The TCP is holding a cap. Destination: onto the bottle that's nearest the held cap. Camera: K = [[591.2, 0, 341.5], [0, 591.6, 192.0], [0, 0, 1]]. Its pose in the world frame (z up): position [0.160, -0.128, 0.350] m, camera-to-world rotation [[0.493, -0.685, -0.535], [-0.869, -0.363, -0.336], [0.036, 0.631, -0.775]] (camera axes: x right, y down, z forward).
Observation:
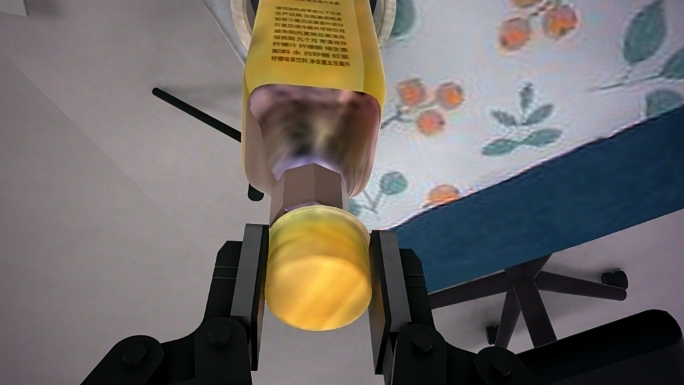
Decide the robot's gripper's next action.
Shift the cap 2.7 mm left and 1.9 mm farther from the camera. Then slide it straight on.

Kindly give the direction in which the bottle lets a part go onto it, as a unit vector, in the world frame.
[0.00, 0.00, -1.00]

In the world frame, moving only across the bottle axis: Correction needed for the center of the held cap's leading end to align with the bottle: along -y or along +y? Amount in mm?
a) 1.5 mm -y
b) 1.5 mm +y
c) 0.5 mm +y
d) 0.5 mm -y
b

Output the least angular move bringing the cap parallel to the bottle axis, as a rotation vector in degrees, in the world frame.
[1, -1, 0]

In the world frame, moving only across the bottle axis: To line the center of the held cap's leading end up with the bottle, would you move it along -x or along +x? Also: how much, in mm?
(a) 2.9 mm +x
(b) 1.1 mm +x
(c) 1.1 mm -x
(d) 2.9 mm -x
d

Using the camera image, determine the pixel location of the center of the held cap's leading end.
(318, 244)

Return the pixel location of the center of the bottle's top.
(310, 229)

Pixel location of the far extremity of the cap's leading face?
(318, 281)

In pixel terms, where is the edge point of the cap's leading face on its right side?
(370, 244)

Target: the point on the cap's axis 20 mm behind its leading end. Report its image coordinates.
(318, 293)

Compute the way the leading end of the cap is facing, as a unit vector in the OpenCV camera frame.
[-0.03, -0.62, 0.79]

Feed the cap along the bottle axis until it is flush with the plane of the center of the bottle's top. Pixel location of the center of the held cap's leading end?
(318, 225)
